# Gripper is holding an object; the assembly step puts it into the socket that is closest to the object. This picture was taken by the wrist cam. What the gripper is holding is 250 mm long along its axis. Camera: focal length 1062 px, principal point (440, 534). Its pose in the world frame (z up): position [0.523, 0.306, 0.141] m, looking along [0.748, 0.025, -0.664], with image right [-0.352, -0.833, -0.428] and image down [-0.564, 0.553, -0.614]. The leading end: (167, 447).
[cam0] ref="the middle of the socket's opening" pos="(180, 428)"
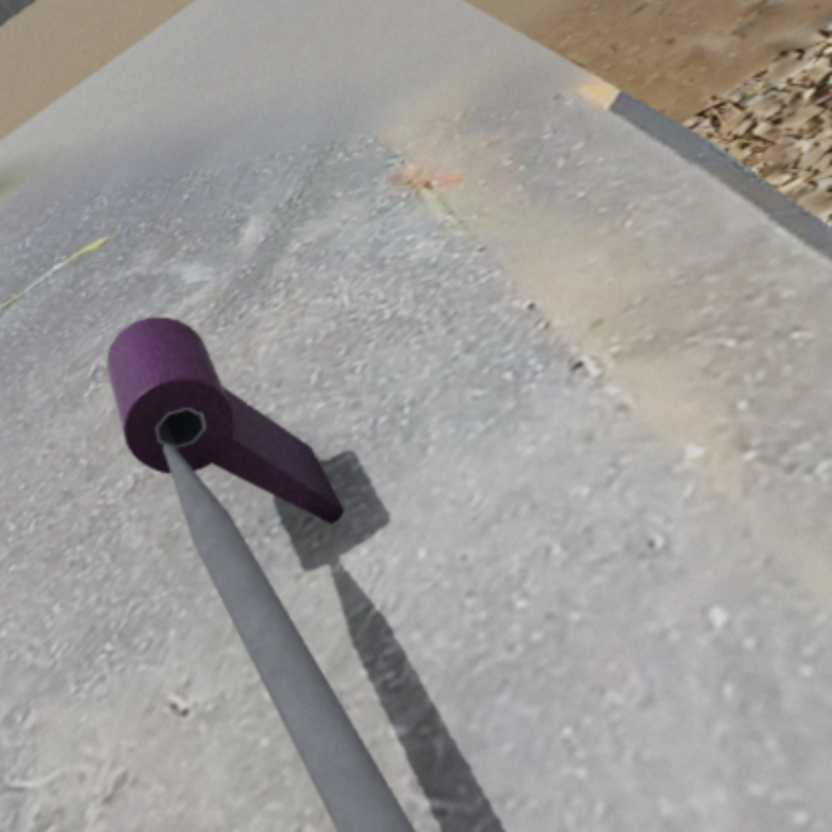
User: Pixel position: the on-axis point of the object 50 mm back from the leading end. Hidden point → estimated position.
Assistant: (261, 623)
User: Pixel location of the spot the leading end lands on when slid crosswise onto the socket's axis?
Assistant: (181, 431)
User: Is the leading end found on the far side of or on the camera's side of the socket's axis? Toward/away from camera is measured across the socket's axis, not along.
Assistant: Far side
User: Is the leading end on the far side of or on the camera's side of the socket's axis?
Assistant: Far side
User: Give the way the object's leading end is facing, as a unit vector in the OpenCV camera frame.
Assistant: [-0.47, -0.62, 0.64]
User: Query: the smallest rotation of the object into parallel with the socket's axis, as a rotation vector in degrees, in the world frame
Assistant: [0, 9, -4]
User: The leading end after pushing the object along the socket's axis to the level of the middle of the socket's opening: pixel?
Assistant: (166, 444)
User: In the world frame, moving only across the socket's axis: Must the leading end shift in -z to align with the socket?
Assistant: No
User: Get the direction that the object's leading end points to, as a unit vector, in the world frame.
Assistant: [0.99, 0.06, 0.16]
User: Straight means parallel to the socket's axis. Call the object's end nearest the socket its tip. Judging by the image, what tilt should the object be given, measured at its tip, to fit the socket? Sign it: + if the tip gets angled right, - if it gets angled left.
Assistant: 6°
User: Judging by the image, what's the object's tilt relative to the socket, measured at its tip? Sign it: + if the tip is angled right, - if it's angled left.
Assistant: -6°
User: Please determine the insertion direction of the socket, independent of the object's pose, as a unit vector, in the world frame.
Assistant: [1.00, 0.00, 0.00]
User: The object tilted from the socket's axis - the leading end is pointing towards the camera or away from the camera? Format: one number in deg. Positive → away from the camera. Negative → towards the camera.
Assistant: -7
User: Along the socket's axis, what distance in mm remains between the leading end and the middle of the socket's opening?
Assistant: 1.4 mm
